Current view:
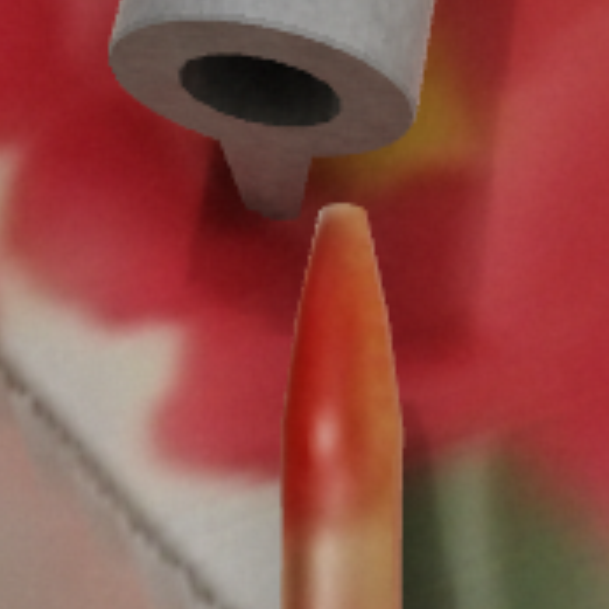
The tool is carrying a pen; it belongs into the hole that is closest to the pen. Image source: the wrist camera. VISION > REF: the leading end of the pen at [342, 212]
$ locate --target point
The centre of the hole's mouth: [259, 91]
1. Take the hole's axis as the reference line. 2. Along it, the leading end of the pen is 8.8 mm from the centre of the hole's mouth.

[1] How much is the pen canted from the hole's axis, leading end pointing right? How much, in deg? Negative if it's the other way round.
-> -9

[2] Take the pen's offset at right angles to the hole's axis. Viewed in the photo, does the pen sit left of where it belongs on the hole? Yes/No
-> No

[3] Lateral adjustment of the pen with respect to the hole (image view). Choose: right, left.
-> Left

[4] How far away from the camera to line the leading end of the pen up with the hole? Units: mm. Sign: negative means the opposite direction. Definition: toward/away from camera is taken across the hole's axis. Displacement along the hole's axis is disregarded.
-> -2.9

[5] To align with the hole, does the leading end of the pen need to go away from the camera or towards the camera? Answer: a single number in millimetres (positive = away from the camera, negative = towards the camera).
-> -2.9
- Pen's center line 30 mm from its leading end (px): [341, 555]
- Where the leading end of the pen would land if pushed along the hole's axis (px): [358, 124]
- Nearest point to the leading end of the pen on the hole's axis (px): [241, 179]
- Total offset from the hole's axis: 10.1 mm
